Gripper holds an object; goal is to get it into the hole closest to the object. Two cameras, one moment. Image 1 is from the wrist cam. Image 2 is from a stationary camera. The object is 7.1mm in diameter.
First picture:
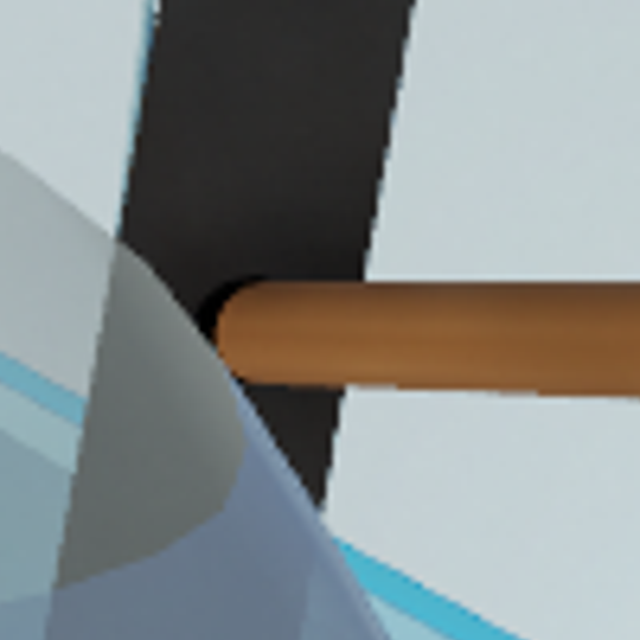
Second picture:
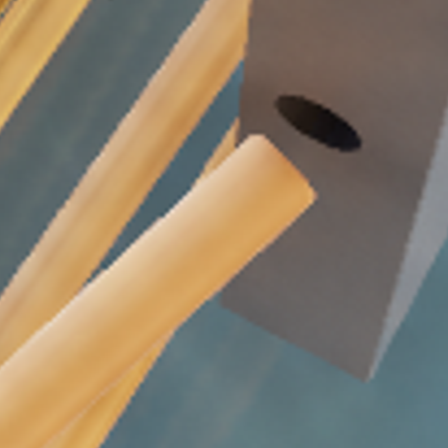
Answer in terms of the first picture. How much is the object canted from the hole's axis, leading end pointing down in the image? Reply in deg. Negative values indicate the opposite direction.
7.3

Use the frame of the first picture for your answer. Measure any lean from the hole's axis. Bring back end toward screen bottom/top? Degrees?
Toward screen bottom, 7.3°

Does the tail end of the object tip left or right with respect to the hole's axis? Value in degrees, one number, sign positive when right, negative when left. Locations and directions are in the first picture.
21.5

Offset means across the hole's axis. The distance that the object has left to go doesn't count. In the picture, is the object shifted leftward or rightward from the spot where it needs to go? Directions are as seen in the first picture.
It's shifted rightward.

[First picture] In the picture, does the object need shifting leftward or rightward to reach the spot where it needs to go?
It needs shifting leftward.
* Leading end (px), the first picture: (263, 332)
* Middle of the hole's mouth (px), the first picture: (250, 330)
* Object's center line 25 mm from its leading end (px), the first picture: (420, 336)
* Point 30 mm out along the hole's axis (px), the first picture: (259, 414)
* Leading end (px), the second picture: (287, 164)
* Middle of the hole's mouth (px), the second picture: (318, 123)
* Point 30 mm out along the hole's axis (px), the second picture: (137, 445)
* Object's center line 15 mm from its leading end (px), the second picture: (148, 292)
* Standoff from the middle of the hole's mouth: 4 mm
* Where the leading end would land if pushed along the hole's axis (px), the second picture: (310, 122)
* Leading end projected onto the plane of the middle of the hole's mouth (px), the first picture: (261, 322)

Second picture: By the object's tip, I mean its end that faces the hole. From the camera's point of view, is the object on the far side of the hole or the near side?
The far side

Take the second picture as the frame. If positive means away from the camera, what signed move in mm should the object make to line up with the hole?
-1 mm
